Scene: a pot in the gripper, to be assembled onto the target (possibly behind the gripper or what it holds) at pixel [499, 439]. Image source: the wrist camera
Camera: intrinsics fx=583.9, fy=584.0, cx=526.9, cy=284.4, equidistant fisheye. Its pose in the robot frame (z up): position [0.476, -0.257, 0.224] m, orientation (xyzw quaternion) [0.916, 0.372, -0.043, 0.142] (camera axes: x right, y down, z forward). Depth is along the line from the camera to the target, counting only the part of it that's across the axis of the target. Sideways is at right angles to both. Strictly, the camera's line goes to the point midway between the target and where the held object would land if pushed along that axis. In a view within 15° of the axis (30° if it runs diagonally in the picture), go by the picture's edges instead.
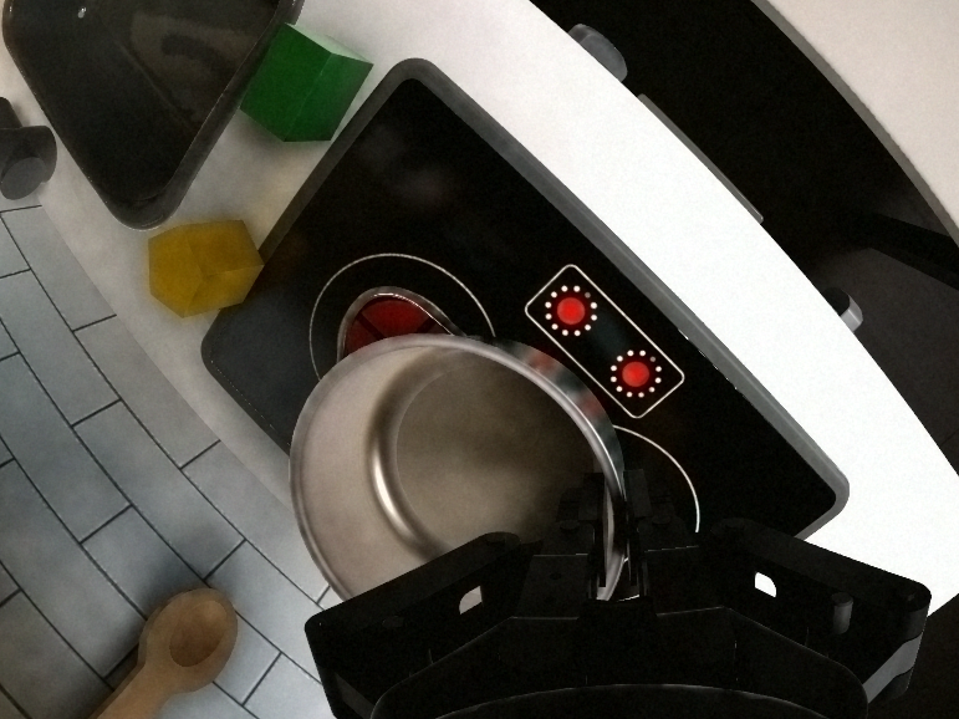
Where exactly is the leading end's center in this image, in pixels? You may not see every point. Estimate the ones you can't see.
(490, 467)
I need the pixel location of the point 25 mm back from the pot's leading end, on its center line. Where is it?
(468, 489)
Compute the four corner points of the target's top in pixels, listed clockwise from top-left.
(409, 70), (842, 500), (567, 675), (206, 356)
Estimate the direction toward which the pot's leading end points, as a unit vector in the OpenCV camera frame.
[0.26, -0.03, 0.97]
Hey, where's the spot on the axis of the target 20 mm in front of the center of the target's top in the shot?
(488, 462)
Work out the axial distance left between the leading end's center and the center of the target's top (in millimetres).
21
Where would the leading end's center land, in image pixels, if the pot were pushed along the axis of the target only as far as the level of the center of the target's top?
(501, 443)
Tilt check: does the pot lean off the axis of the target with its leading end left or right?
right
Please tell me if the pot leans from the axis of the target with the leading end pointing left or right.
right
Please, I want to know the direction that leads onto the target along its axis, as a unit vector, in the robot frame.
[0.00, 0.00, -1.00]
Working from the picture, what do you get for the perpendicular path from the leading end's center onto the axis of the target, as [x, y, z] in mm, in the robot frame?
[-2.0, 0.6, 0.0]
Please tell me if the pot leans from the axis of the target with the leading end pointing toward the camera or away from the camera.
away
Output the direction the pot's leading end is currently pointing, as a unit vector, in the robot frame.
[0.20, -0.09, -0.98]
